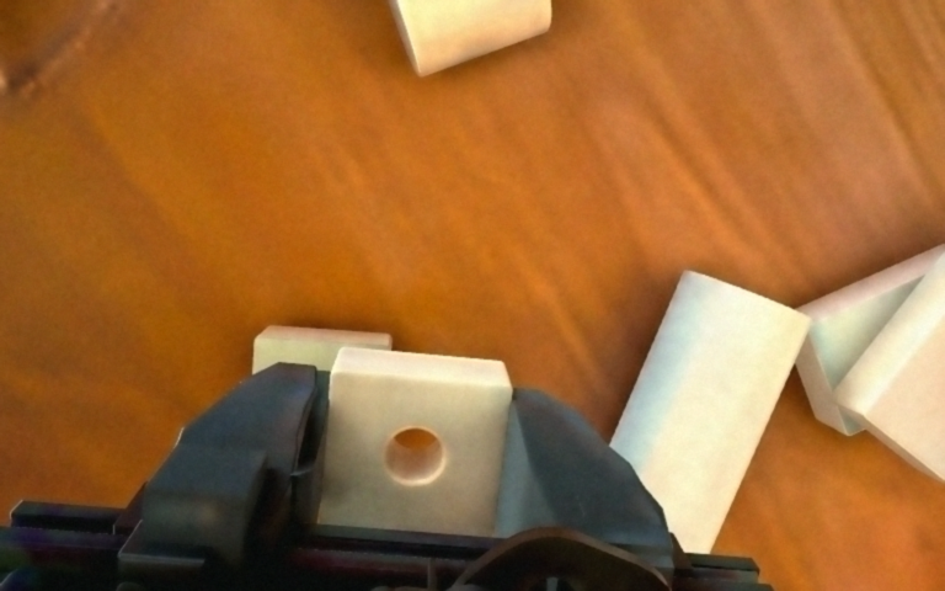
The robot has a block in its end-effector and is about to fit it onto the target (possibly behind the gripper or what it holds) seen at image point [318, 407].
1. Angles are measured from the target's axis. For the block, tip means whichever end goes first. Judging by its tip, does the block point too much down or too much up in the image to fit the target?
up
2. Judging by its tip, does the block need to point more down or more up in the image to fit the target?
down
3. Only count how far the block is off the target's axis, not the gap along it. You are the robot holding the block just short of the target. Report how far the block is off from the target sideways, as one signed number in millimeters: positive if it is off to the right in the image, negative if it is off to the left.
+21.2 mm
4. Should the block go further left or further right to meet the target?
left
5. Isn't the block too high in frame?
Yes
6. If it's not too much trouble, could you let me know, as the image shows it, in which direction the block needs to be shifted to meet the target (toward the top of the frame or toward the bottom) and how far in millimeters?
Toward the bottom of the frame, 2.1 mm
